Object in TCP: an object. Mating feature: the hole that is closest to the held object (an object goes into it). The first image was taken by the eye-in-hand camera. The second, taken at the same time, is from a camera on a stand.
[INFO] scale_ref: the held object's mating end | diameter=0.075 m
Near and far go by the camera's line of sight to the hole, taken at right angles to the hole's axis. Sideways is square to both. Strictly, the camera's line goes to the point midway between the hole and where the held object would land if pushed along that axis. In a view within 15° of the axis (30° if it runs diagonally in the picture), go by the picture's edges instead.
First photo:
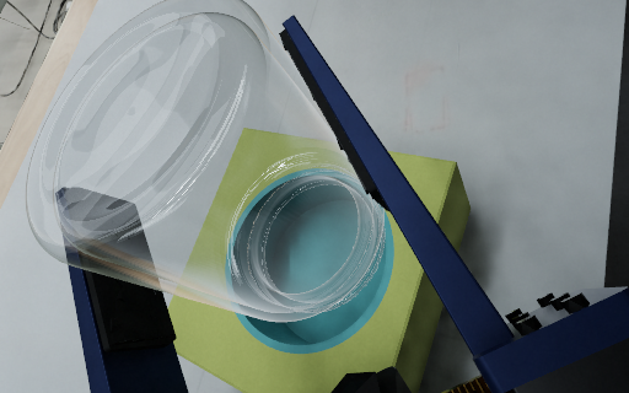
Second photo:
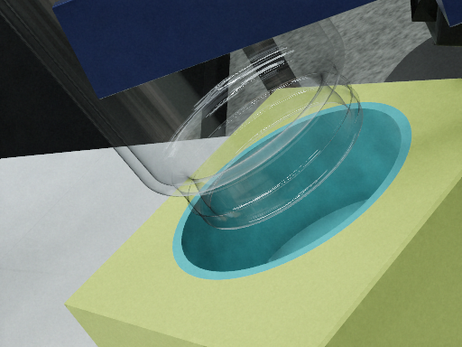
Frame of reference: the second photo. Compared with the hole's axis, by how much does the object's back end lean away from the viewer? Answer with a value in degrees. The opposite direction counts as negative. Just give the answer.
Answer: 1
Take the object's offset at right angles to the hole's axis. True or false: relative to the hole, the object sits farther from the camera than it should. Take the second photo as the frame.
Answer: True
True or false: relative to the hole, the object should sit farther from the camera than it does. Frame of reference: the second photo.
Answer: False
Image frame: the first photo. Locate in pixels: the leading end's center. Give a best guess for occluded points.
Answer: [318, 241]
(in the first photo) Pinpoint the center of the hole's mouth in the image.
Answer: [302, 254]
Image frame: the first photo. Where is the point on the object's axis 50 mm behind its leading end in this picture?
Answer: [253, 195]
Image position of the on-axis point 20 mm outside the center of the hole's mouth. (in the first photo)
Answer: [280, 243]
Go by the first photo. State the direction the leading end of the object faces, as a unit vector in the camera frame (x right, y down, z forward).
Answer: [0.45, 0.40, 0.80]
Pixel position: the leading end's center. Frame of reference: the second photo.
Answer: [282, 162]
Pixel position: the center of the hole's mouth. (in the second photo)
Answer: [287, 185]
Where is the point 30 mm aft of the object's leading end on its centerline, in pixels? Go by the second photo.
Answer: [227, 90]
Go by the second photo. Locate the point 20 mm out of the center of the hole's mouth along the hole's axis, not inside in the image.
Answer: [255, 134]
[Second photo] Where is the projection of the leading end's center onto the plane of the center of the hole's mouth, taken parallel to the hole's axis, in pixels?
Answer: [286, 169]
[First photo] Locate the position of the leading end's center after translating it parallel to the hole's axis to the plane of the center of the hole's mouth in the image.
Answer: [321, 243]
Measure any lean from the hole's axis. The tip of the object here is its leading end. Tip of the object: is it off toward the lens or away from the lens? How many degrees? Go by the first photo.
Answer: Toward the lens, 4°
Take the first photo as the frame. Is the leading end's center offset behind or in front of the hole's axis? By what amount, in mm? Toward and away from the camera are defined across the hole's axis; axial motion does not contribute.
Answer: In front, 5.9 mm
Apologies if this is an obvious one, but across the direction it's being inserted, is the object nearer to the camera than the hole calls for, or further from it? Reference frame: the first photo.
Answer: nearer
